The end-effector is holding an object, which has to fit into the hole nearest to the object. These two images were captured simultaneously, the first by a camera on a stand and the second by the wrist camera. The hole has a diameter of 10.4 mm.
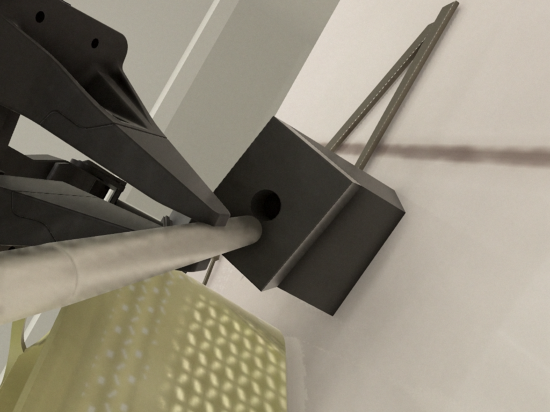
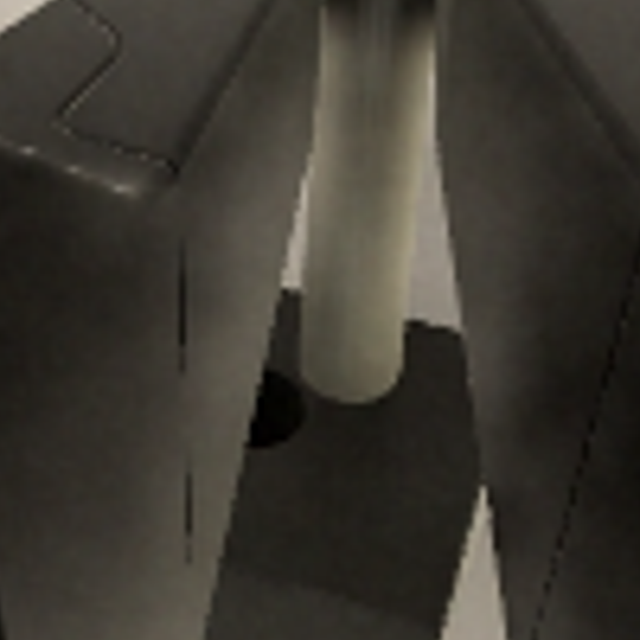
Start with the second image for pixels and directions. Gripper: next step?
Swing the object's tail end 6 degrees toward the camera, pivoting on its leading end. Shift the object 9 mm left. Then guide it straight in.
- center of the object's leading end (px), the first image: (248, 229)
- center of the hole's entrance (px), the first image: (265, 205)
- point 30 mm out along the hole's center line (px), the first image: (232, 201)
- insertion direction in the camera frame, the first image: [0.30, 0.04, 0.95]
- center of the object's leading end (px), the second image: (348, 374)
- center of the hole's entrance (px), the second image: (251, 406)
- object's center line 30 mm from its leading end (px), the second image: (371, 86)
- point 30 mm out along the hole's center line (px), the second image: (252, 156)
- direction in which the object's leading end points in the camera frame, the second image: [-0.02, 0.85, 0.53]
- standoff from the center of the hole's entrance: 5 mm
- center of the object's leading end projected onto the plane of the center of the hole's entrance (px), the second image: (345, 413)
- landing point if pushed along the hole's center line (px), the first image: (254, 229)
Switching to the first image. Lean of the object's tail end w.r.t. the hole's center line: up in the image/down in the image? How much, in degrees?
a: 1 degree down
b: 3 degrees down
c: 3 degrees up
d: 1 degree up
b
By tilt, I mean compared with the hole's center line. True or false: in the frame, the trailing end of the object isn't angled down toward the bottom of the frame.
False
